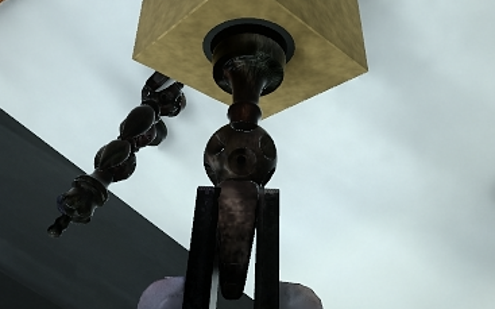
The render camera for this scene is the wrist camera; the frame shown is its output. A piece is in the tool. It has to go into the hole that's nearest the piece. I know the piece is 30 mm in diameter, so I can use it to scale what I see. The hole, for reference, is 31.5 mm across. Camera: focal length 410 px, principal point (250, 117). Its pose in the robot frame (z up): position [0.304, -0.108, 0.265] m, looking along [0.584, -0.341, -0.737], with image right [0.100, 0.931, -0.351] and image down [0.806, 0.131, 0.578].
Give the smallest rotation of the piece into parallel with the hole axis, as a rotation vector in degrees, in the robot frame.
[0, 8, -2]
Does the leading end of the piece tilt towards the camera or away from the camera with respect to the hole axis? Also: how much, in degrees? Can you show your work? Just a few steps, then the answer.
If it were straight, the piece would be seen about 54° from end-on
It's seen about 46° from end-on
Its rear end leans 54 - 46 = 8° towards the camera, so its leading end points away from the camera
Answer: Away, 8°
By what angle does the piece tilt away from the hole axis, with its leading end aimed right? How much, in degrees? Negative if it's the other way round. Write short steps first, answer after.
Leading end at (248, 59)
50 mm back along its center line: (243, 166)
If it were straight, that would be at (247, 174)
The difference has a component of 3.2 px left
At about 2.9 px/mm, that's 3.2 / 2.9 = 1.1 mm
Its rear end leans asin(1.1 / 50) = 1° that way, so its leading end points right
Answer: 1
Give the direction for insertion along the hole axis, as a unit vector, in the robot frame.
[-0.43, -0.27, -0.86]
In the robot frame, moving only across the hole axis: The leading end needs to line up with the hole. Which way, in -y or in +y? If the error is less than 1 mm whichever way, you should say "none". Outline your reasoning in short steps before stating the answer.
Move right ≈ -0.1 mm, along [0.12, 0.93, -0.35]
Move away from the camera ≈ -1.5 mm, along [0.89, -0.25, -0.37]
y: -0.1 × 0.93 + -1.5 × -0.25 = 0.3 mm
Answer: none
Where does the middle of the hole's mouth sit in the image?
(248, 49)
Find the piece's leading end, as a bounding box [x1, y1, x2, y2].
[212, 31, 285, 83]
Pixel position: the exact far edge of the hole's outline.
(248, 71)
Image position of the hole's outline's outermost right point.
(287, 50)
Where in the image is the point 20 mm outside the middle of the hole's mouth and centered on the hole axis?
(248, 90)
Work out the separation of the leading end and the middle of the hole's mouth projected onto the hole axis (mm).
3.8 mm
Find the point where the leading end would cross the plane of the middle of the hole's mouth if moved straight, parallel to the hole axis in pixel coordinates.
(249, 51)
